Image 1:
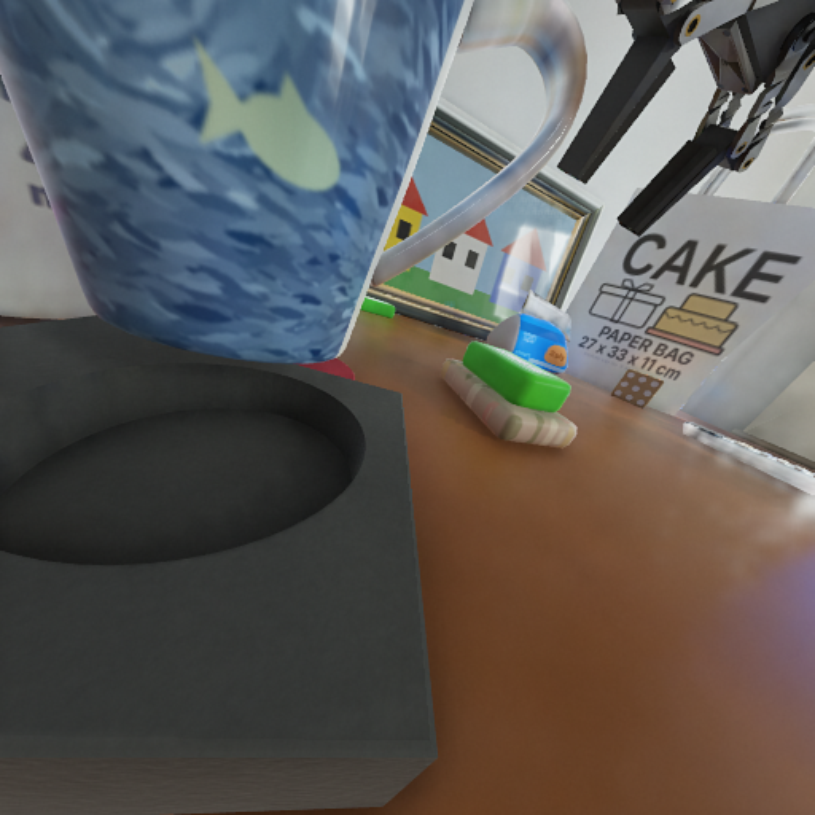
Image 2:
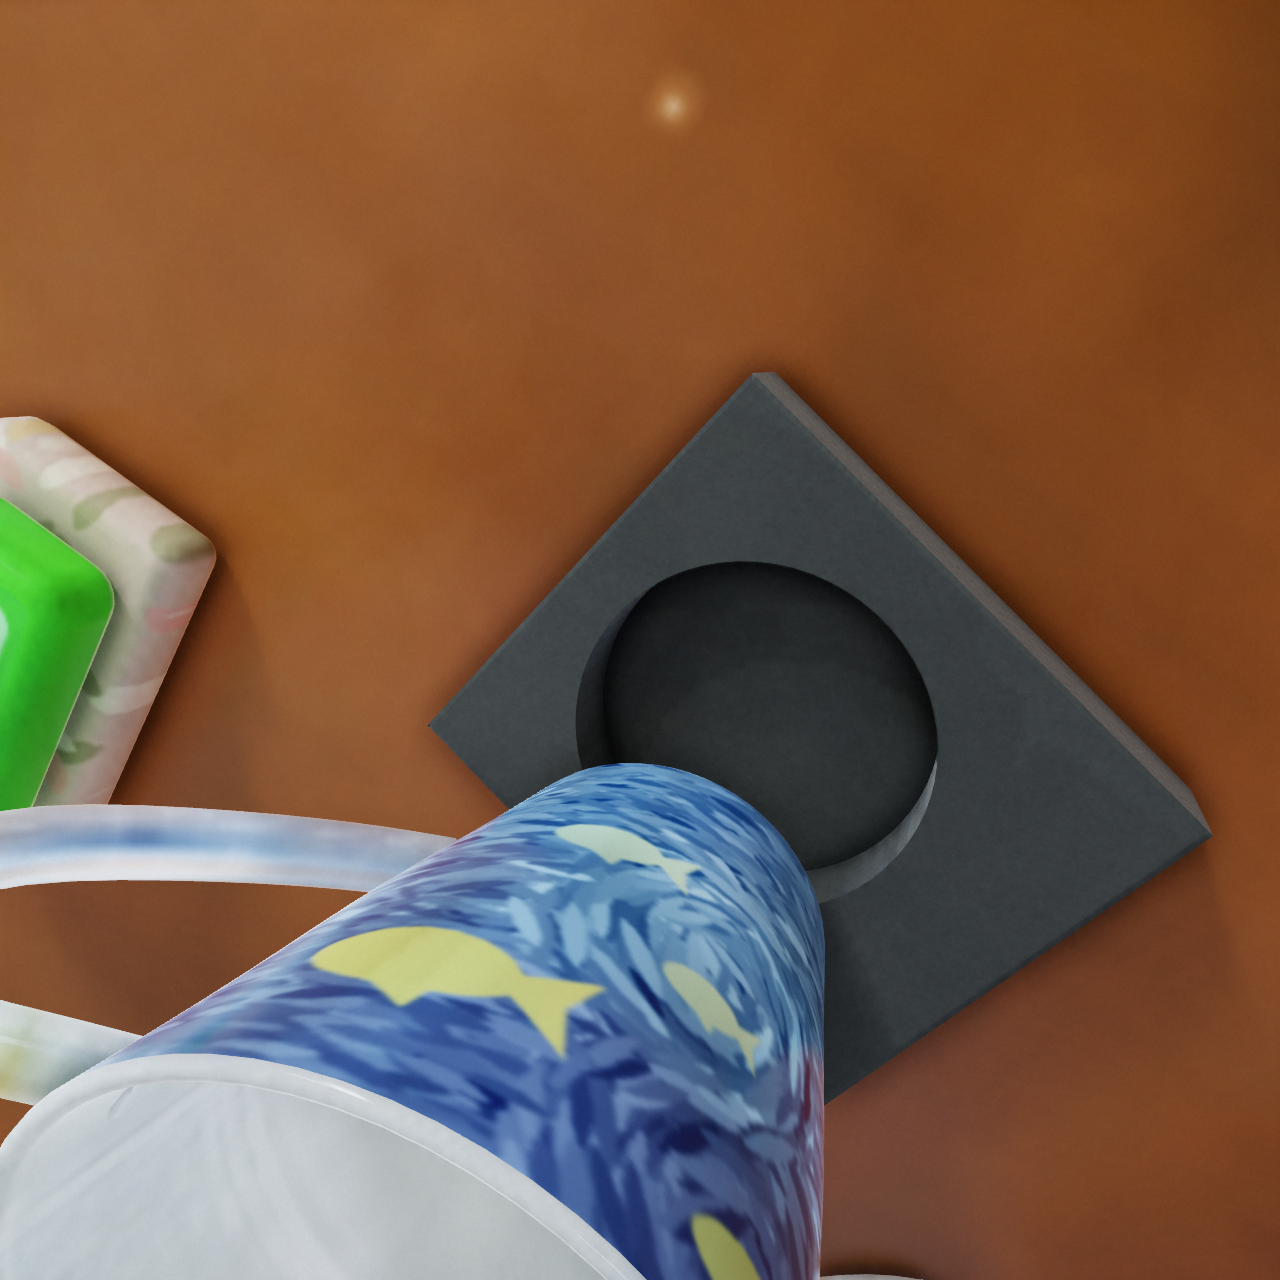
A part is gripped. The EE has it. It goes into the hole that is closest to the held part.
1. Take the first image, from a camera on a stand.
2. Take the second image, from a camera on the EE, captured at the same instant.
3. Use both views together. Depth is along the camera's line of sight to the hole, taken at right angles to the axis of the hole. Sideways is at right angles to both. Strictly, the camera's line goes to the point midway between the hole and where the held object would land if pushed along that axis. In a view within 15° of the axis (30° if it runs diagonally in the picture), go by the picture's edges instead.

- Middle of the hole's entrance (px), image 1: (223, 421)
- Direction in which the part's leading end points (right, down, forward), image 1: [-0.28, 0.89, 0.35]
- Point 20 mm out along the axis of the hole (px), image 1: (225, 342)
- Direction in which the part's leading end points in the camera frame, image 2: [0.32, -0.30, 0.90]
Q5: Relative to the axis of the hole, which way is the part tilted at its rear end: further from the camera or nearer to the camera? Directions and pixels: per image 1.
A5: Further
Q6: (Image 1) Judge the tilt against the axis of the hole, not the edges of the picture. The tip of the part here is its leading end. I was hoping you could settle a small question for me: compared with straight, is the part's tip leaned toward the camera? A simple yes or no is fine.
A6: Yes
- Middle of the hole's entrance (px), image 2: (747, 742)
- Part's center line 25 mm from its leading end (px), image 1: (249, 248)
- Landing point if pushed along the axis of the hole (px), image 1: (242, 367)
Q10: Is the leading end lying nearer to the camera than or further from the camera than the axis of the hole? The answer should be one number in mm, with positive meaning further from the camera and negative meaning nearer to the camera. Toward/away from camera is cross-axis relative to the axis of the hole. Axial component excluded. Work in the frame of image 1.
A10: 34.8
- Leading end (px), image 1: (244, 332)
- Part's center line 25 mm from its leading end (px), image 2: (614, 988)
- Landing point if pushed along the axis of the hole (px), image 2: (675, 883)
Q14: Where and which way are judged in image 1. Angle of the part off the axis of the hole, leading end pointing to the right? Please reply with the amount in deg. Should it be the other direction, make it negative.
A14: -1
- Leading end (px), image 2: (658, 912)
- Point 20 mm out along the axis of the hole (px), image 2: (725, 779)
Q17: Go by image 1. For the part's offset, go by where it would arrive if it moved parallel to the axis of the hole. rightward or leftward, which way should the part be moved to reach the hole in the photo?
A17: leftward
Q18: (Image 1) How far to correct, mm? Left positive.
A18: 4.0 mm
